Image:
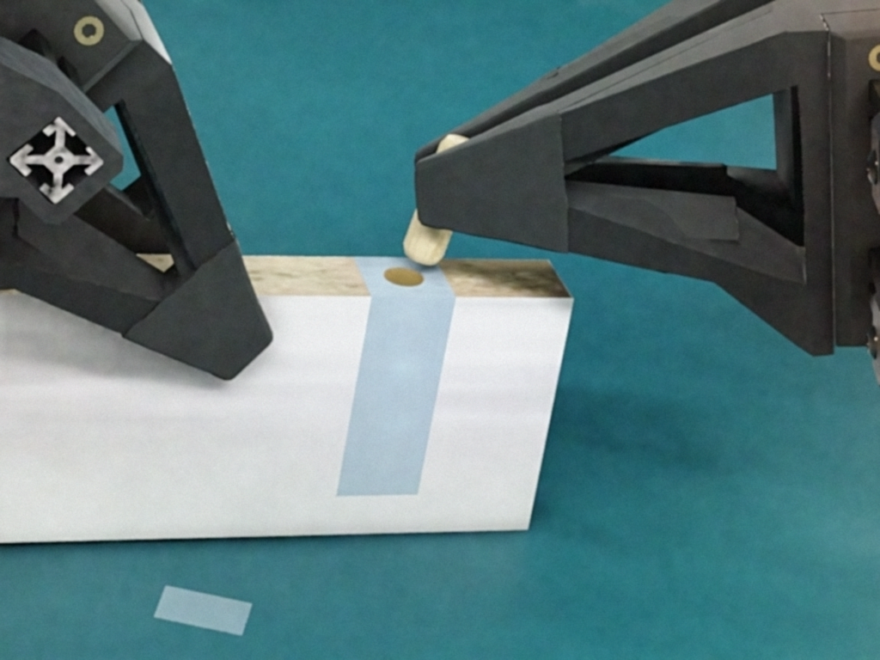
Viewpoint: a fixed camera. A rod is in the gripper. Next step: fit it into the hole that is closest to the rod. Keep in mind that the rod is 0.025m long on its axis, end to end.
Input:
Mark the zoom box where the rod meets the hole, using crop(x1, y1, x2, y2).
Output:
crop(360, 190, 480, 310)
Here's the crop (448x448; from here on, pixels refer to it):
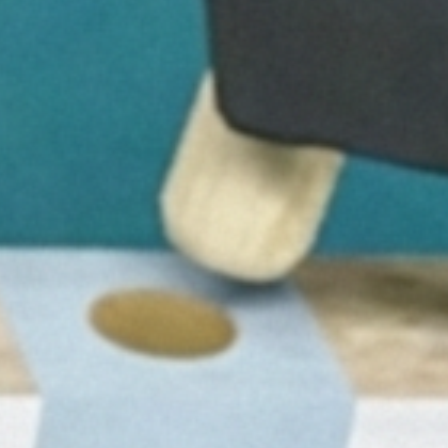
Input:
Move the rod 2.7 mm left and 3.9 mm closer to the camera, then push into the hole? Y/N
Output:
No. Swing the rod's rear end 11° left and 6° closer to the camera, pivoting on its leading end. Then make that move, and push it straight in.
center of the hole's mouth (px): [162, 324]
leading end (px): [225, 250]
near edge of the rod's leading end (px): [223, 276]
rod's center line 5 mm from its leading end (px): [256, 165]
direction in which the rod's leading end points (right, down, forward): [-0.33, 0.87, 0.36]
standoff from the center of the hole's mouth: 2.9 mm
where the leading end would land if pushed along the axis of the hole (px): [218, 299]
